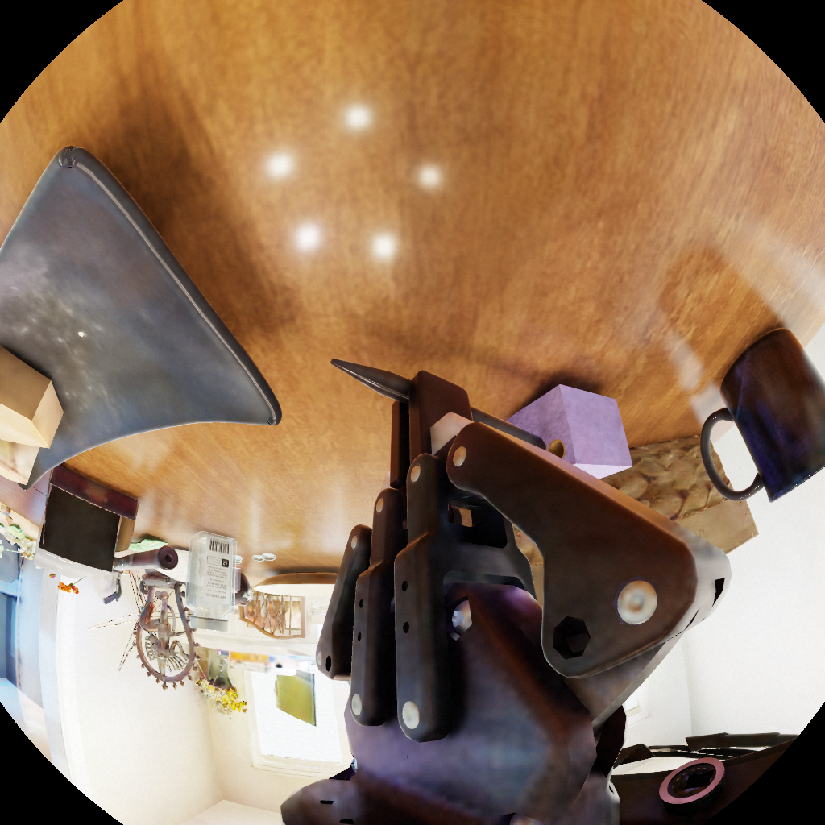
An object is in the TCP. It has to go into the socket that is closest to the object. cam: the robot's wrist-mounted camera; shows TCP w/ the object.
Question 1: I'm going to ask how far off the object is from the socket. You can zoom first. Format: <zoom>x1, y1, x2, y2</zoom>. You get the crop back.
<zoom>460, 400, 570, 510</zoom>
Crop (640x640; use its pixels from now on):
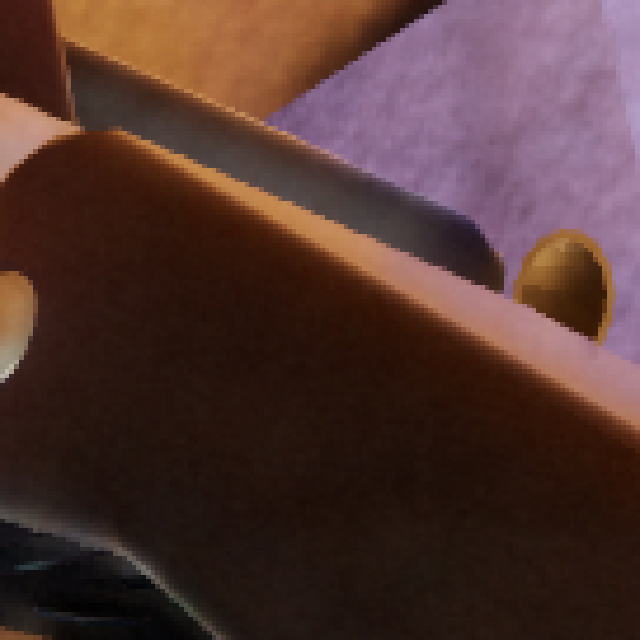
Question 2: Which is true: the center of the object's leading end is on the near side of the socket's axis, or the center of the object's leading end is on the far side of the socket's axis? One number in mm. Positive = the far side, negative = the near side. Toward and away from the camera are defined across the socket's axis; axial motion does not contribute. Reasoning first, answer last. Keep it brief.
Leading end at (480, 280), socket at (562, 301)
Gap along the axis ≈ 2.6 mm
Pushed straight in, it lands at (503, 283)
Its miss has a component of 60.4 px to the far side
Scale that way ≈ 8.74 px/mm
Offset = 60.4 / 8.74 = 6.9 mm
Answer: 6.9
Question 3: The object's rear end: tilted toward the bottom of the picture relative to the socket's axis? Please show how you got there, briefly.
Leading end at (480, 280)
30 mm back along its center line: (208, 166)
If it were straight, that would be at (178, 251)
The difference has a component of 87.1 px toward the top of the picture
At about 13.98 px/mm, that's 87.1 / 13.98 = 6.2 mm
Its rear end leans asin(6.2 / 30) = 12° that way, so its leading end points toward the bottom of the picture
Answer: No
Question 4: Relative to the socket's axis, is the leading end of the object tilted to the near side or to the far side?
Far side
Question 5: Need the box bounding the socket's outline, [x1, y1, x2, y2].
[520, 240, 606, 362]
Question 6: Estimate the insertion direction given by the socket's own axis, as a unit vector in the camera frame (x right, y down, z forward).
[0.92, 0.13, 0.37]
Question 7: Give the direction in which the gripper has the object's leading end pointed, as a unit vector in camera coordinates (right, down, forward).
[0.86, 0.33, 0.40]
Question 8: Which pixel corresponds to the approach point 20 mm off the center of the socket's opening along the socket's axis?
(371, 284)
